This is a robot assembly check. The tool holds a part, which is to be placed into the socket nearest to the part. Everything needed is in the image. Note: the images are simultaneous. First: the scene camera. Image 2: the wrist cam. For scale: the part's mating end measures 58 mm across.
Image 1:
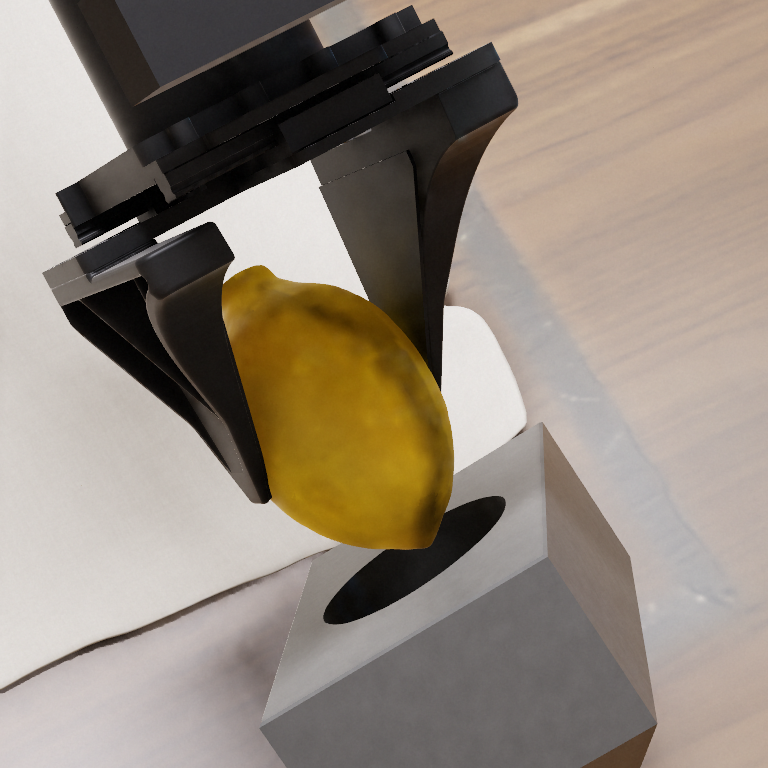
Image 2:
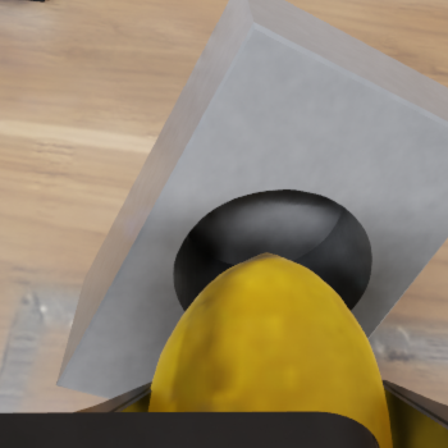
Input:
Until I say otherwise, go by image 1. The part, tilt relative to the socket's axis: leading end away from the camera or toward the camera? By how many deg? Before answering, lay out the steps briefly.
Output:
If it were straight, the part would be seen about 77° from end-on
It's seen about 100° from end-on
Its rear end leans 100 - 77 = 23° away from the camera, so its leading end points toward the camera
Answer: 23° toward

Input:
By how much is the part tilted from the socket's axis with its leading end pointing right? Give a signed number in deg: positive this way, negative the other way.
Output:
1

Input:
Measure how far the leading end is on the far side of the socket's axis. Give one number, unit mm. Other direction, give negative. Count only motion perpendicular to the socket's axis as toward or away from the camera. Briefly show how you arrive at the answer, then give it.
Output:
Image 1: leading end at (429, 546), socket at (413, 559)
Image 2: leading end at (266, 253), socket at (274, 274)
Let g be the gap along the axis, d the offset away from image 1's camera, and s the offset to the right in image 1
s ≈ 5.5 mm
In image 1 it looks 0.5 mm out along the axis: 0.97 g + 0.23 d = 0.5
In image 2 it looks -6.1 mm out along the axis: 0.66 g + 0.69 d - 0.31 s = -6.1
Solving: g = 2.6 mm, d = -8.9 mm
Answer: -8.9

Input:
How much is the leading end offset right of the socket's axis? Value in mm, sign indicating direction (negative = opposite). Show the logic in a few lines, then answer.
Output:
Leading end at (429, 546), socket at (413, 559)
Gap along the axis ≈ 2.7 mm
Pushed straight in, it lands at (434, 554)
Its miss has a component of 19.9 px right
Scale that way ≈ 3.59 px/mm
Offset = 19.9 / 3.59 = 5.5 mm
Answer: 5.5
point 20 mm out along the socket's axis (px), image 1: (374, 501)
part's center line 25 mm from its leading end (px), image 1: (378, 474)
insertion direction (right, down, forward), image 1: [0.55, 0.82, 0.16]
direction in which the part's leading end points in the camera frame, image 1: [0.56, 0.79, -0.25]
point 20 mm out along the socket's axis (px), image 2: (283, 322)
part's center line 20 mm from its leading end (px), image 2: (266, 320)
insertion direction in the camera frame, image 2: [-0.12, -0.45, 0.89]
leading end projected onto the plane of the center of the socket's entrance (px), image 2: (265, 248)
